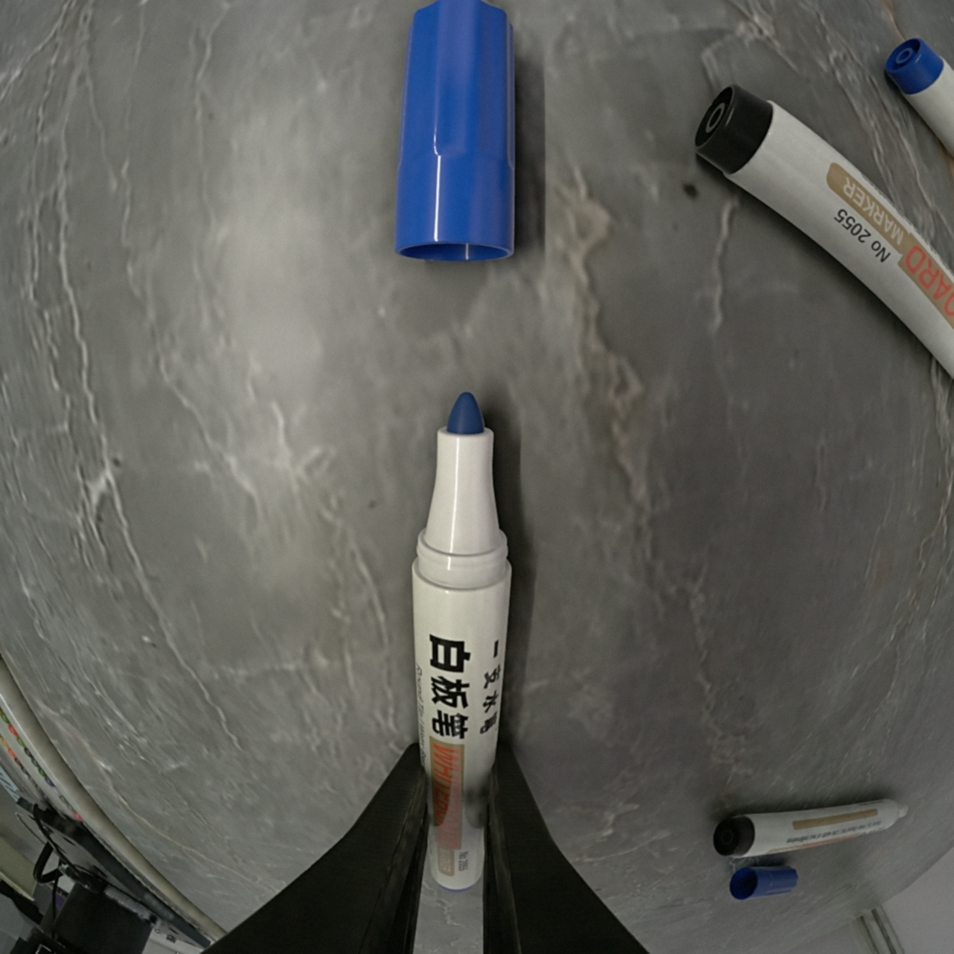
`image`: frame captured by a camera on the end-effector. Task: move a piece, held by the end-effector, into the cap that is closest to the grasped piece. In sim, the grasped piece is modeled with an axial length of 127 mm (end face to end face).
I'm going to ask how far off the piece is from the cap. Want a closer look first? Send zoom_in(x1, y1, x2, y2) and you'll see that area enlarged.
zoom_in(310, 110, 820, 620)
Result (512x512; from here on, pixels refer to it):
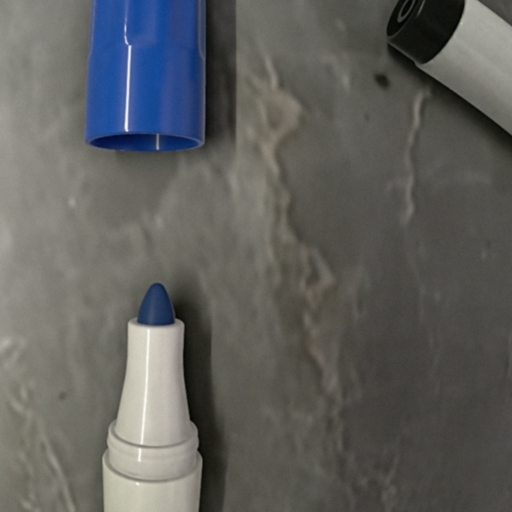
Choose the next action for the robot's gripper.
It's lined up and straight, so slide it straight in.
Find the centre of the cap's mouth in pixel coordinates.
[144, 143]
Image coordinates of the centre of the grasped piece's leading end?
[157, 282]
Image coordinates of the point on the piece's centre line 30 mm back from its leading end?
[151, 494]
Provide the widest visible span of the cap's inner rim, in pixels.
103 px
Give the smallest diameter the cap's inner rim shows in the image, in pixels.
16 px
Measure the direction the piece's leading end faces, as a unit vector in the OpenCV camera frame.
[0.04, -0.95, -0.31]
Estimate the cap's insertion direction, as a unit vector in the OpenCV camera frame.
[0.02, -0.95, -0.31]
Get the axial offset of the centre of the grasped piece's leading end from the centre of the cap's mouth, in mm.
17 mm
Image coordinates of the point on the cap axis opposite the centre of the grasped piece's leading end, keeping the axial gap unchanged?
[142, 282]
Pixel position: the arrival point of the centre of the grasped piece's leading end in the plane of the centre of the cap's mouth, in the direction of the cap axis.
[159, 143]
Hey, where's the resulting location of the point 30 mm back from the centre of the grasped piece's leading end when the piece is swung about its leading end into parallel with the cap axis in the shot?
[154, 495]
